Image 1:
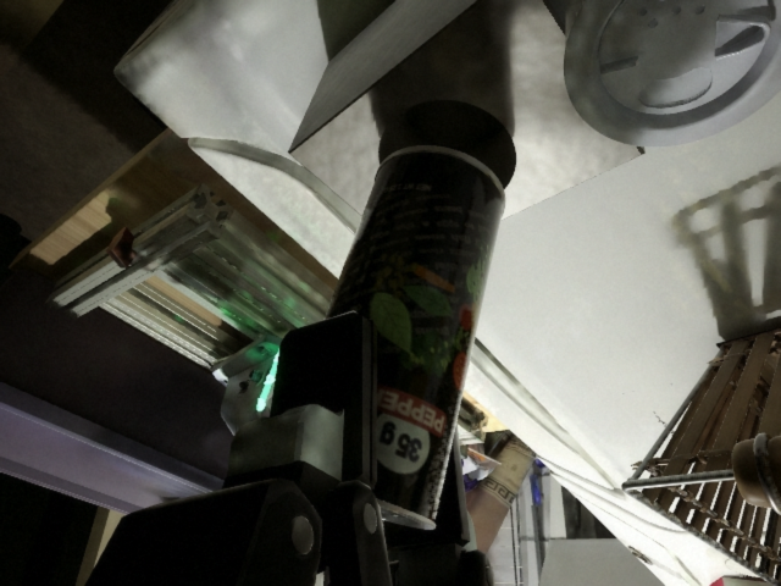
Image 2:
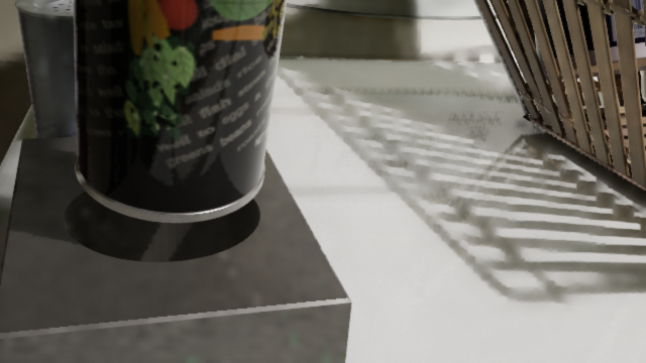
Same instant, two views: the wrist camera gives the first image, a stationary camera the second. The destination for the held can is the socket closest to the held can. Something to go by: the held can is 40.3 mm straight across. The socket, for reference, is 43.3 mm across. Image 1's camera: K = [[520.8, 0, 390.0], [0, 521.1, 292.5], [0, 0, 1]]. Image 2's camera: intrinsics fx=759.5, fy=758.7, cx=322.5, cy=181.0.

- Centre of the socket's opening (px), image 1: [445, 161]
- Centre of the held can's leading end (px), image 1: [439, 193]
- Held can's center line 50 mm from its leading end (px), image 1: [396, 339]
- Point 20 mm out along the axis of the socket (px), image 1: [438, 205]
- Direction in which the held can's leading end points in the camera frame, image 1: [0.27, -0.85, 0.45]
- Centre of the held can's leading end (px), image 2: [171, 167]
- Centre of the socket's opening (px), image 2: [164, 212]
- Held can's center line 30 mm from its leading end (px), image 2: [179, 41]
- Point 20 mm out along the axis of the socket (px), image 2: [163, 130]
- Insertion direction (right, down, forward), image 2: [-0.07, 0.90, 0.42]
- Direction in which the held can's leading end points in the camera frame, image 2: [-0.16, 0.82, 0.55]
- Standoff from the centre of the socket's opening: 12.0 mm
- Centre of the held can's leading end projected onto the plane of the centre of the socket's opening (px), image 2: [172, 215]
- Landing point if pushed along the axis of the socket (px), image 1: [443, 167]
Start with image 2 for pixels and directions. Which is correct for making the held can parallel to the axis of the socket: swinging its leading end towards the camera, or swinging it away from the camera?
Towards
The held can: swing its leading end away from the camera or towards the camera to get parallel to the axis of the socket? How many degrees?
Towards, 9.9°
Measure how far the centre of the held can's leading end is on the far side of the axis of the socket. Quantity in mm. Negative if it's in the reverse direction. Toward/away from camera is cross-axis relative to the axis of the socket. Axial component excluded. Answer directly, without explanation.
-1.9
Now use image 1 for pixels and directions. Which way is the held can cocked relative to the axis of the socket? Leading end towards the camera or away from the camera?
Towards
